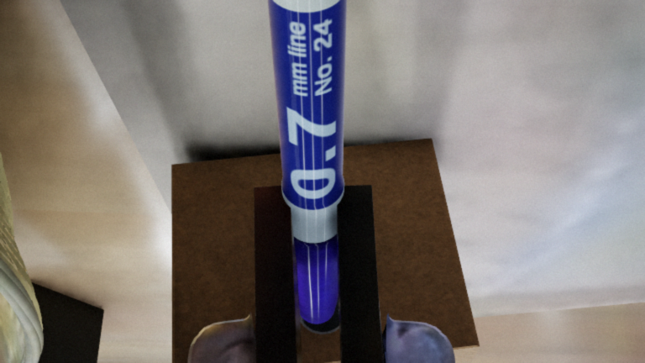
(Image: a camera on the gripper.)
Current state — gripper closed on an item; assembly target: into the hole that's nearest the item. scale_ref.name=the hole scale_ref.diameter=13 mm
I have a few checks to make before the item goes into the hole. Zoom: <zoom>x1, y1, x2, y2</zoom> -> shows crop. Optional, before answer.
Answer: <zoom>260, 153, 470, 363</zoom>
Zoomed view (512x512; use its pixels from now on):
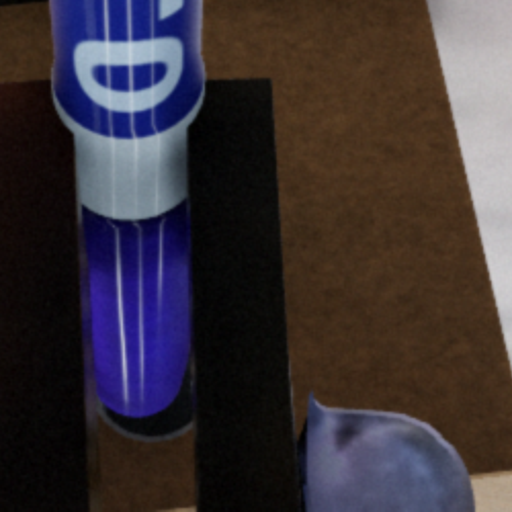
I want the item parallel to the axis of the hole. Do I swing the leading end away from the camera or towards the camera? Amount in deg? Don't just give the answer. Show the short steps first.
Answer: Leading end at (137, 374)
50 mm back along its center line: (129, 117)
If it were straight, that would be at (122, 144)
The difference has a component of 27.0 px away from the camera
At about 10.89 px/mm, that's 27.0 / 10.89 = 2.5 mm
Its rear end leans asin(2.5 / 50) = 3° that way, so its leading end points towards the camera
=> 3° away
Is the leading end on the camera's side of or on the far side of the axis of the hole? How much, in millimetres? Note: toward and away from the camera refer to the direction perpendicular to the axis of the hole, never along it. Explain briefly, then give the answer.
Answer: Leading end at (137, 374), hole at (152, 381)
Gap along the axis ≈ 17.5 mm
Pushed straight in, it lands at (141, 431)
Its miss has a component of 49.6 px towards the camera
Scale that way ≈ 8.4 px/mm
Offset = 49.6 / 8.4 = 5.9 mm
=> 5.9 mm to the camera's side
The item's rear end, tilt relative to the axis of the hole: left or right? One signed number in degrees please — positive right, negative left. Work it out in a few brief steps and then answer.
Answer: Leading end at (137, 374)
50 mm back along its center line: (129, 117)
If it were straight, that would be at (122, 144)
The difference has a component of 8.2 px right
At about 12.46 px/mm, that's 8.2 / 12.46 = 0.7 mm
Its rear end leans asin(0.7 / 50) = 1° that way, so its leading end points left
=> 1
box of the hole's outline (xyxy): [95, 328, 209, 436]
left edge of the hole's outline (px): (95, 384)
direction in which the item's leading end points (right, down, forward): [0.01, 0.56, 0.83]
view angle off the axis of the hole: 21°
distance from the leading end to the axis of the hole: 6.1 mm
